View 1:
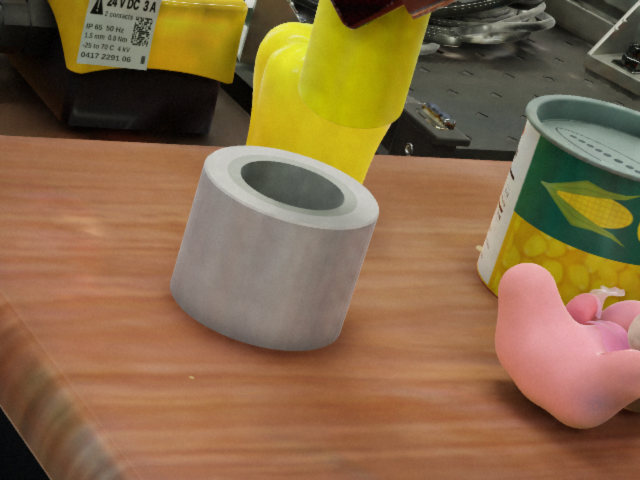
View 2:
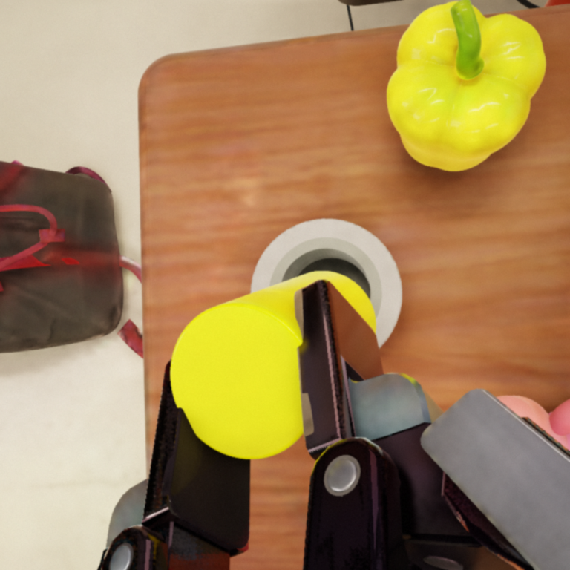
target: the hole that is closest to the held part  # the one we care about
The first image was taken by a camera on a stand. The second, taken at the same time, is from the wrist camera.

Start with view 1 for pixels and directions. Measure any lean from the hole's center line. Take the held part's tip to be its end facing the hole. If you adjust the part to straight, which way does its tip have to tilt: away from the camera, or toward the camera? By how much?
Toward the camera, 15 degrees
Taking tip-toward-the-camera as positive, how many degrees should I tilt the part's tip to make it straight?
15 degrees
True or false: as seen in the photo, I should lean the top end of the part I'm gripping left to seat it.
False
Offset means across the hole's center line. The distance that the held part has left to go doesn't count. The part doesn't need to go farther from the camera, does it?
Yes, it does.
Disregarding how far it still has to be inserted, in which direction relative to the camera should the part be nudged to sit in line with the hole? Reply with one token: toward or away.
away
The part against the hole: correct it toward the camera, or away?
away
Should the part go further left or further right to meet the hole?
left
